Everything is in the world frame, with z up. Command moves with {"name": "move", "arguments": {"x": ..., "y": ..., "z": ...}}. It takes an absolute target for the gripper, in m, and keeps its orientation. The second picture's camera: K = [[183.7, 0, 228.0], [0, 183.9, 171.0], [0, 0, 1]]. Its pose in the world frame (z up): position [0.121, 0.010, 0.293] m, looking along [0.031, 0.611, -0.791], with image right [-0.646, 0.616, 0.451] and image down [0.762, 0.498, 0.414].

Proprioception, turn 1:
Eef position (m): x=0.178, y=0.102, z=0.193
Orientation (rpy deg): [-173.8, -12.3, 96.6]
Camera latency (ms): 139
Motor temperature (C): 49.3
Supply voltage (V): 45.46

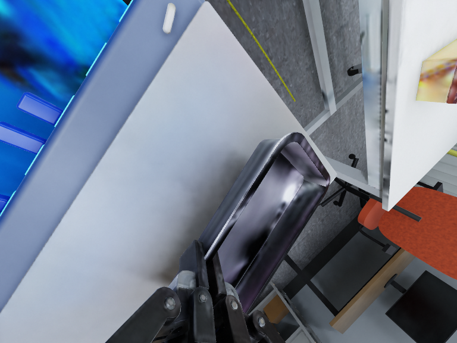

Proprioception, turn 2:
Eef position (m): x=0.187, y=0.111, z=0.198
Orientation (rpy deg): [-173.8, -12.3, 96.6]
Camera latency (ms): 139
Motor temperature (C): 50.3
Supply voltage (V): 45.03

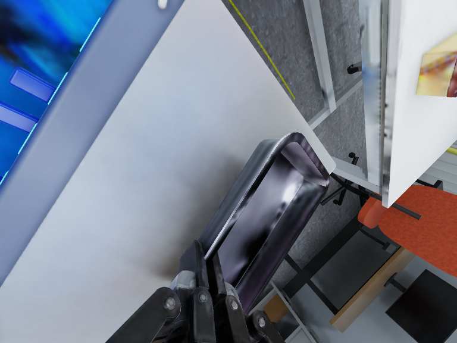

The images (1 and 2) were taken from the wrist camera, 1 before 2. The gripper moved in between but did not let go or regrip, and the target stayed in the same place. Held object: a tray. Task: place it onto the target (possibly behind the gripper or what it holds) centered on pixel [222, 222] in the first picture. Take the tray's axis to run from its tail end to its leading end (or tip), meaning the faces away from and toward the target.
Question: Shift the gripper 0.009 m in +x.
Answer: {"name": "move", "arguments": {"x": 0.196, "y": 0.111, "z": 0.198}}
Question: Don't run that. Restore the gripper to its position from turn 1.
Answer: {"name": "move", "arguments": {"x": 0.178, "y": 0.102, "z": 0.193}}
